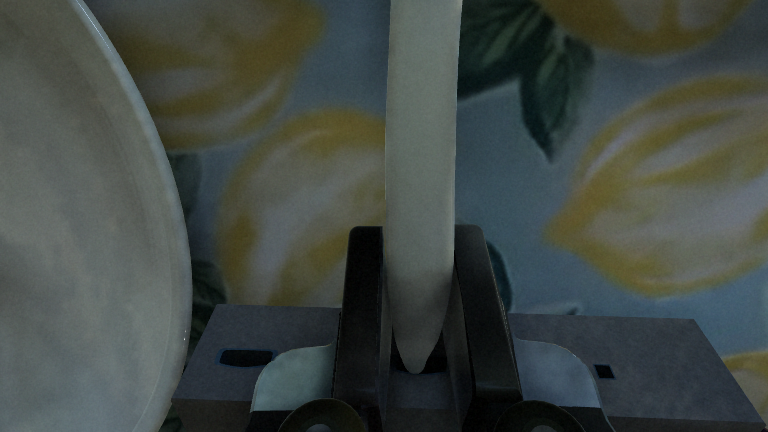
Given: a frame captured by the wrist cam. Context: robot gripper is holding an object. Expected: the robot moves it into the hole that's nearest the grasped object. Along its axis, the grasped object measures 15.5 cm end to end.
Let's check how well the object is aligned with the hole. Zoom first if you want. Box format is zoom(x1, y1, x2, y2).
zoom(330, 250, 490, 410)
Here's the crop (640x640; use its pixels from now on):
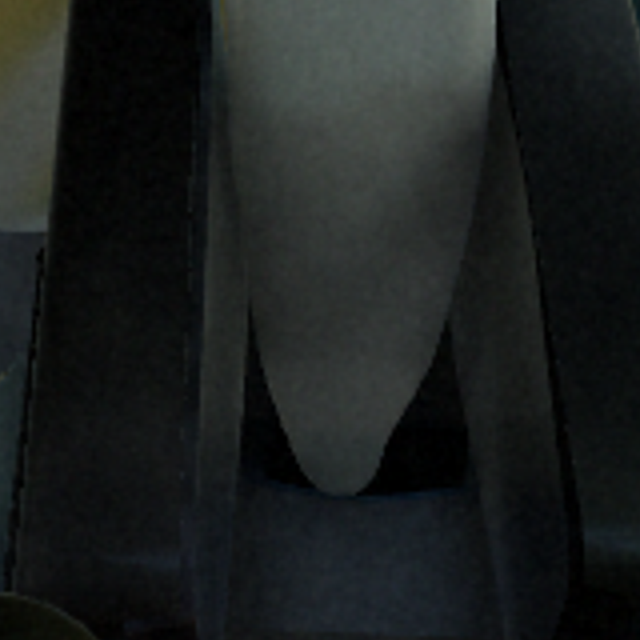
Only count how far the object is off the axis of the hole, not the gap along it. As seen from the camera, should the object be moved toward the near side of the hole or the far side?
far
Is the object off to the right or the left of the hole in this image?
The left
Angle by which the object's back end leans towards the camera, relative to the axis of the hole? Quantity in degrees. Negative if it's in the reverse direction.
-2
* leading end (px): (337, 473)
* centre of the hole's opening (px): (367, 459)
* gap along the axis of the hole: 0.8 mm
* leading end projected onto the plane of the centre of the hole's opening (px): (337, 481)
